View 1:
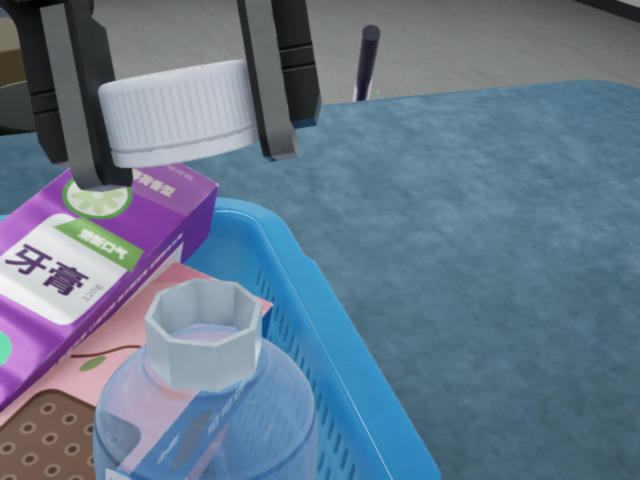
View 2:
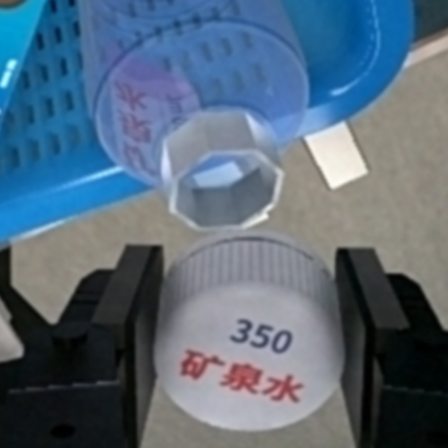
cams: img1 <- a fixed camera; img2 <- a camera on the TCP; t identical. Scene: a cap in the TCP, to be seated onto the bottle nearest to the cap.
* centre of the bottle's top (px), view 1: x=205, y=310
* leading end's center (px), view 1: x=190, y=150
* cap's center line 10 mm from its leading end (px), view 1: x=180, y=104
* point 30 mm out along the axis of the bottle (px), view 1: x=202, y=196
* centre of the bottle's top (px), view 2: x=226, y=191
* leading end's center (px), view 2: x=248, y=301
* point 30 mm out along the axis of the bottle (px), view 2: x=256, y=296
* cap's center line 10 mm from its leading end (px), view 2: x=249, y=337
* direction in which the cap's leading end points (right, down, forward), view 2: [0.01, -0.45, 0.89]
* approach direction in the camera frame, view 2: [-0.20, -0.65, 0.73]
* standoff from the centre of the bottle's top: 36.9 mm
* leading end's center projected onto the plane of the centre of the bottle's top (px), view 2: x=212, y=167
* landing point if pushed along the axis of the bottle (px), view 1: x=194, y=289
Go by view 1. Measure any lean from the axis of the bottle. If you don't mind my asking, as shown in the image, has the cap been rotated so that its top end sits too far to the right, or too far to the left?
Its top end sits 10.5° too far to the left.
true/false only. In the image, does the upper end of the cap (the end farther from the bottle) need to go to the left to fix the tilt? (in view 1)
false
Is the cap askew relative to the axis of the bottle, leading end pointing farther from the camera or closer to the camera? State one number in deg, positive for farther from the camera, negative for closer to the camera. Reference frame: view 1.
-16.5
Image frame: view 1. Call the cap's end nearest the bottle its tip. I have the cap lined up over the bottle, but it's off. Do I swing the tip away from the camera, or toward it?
Away from the camera.
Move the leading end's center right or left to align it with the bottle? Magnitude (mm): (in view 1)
2.4 mm right
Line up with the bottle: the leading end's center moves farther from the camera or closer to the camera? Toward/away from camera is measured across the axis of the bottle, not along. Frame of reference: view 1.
closer
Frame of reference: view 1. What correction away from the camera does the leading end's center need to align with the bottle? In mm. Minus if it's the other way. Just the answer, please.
-8.8
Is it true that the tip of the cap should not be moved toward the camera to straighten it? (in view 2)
No
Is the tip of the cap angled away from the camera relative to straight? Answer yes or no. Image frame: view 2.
yes
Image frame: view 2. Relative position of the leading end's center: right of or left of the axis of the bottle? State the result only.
left
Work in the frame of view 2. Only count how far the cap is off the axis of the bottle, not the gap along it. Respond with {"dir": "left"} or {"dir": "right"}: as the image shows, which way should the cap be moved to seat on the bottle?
{"dir": "right"}
